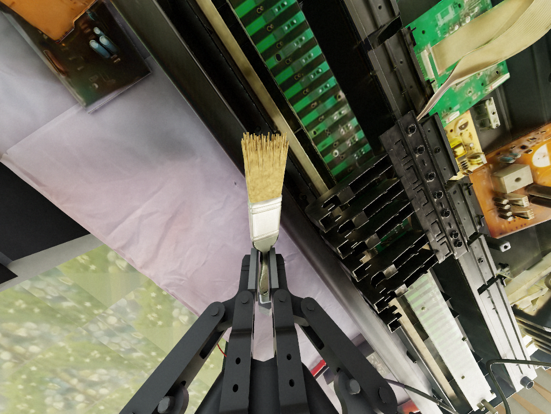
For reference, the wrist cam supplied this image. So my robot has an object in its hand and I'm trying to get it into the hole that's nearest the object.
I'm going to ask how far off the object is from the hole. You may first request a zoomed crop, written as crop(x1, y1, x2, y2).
crop(200, 230, 300, 330)
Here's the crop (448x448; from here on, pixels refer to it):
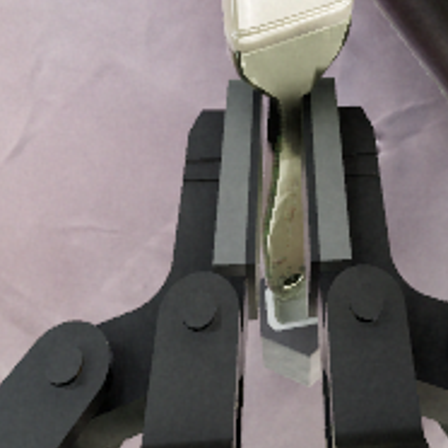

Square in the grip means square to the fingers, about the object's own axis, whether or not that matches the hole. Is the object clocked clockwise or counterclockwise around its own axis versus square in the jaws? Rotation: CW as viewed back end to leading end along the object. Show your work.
Across its leading end, its midline runs from [276, 292] to [298, 281]
Square in the fingers, that would run from [275, 287] to [299, 286]
So it's rolled about 22° counterclockwise
Final answer: counterclockwise

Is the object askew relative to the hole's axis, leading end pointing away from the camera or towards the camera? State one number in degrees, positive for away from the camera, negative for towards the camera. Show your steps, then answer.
Leading end at [287, 287]
50 mm back along its center line: [287, 188]
If it were straight, that would be at [283, 191]
The difference has a component of 3.0 px away from the camera
At about 4.19 px/mm, that's 3.0 / 4.19 = 0.7 mm
Its back end leans asin(0.7 / 50) = 1° that way, so its leading end points towards the camera
Final answer: -1

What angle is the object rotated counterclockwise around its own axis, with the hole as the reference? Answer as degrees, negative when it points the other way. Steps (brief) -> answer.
Across its leading end, its midline runs from [276, 292] to [298, 281]
Matched to the hole, that would run from [275, 288] to [299, 285]
So it's rolled about 15° counterclockwise
Final answer: +15

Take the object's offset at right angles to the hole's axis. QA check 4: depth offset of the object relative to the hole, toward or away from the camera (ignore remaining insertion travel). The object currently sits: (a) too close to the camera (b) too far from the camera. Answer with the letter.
b

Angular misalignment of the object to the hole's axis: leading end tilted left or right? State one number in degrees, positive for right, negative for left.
-1

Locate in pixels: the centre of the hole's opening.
[302, 300]

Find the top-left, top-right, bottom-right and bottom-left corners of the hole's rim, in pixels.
[271, 286], [328, 277], [334, 315], [275, 325]

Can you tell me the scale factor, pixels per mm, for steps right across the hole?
3.6

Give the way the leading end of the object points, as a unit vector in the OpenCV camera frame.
[-0.04, 0.78, 0.62]

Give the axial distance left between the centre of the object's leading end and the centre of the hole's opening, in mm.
7.1 mm

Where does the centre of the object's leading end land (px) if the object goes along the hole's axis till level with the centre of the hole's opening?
[287, 298]
